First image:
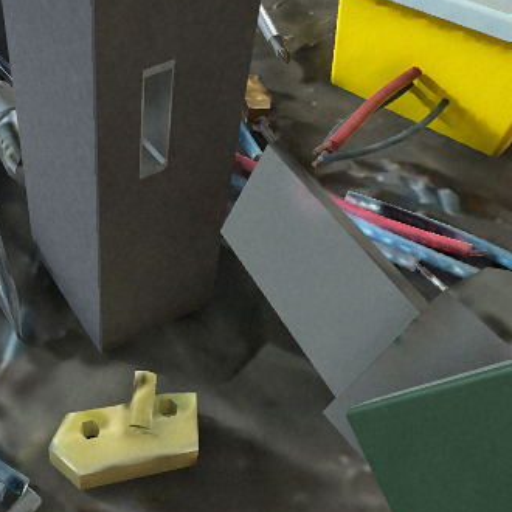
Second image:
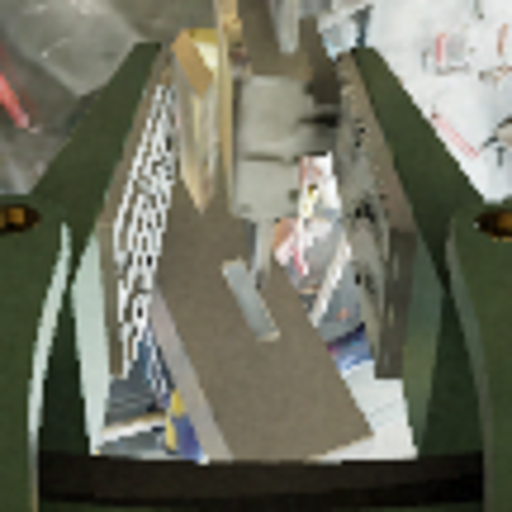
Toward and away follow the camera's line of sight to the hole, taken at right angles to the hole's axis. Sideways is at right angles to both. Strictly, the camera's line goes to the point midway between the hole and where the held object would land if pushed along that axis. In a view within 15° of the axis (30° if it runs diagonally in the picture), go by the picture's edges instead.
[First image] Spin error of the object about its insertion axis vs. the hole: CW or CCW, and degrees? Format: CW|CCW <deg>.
CW 14
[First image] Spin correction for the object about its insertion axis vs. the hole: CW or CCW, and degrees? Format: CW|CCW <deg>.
CCW 14
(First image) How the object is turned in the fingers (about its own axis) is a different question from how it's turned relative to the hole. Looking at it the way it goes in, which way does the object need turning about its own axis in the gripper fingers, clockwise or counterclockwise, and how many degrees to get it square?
9° clockwise
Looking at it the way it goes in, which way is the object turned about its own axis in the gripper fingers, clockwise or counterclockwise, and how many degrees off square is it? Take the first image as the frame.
9° counterclockwise
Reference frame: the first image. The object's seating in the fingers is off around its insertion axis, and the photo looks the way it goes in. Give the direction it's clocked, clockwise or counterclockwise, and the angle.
counterclockwise, 9°
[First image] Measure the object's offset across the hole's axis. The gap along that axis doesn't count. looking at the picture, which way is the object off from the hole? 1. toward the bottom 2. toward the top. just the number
2
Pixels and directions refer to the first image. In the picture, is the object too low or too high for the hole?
It's too high in the picture.
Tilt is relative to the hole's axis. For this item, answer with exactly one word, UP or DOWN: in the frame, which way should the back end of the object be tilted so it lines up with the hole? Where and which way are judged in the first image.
UP
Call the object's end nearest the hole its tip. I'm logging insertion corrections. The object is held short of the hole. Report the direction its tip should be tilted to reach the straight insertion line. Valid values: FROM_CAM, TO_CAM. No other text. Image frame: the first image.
FROM_CAM
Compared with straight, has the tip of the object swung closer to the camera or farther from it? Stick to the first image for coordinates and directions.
closer
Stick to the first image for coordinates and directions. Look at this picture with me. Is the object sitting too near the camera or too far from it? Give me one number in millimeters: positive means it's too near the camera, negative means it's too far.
+2.1 mm
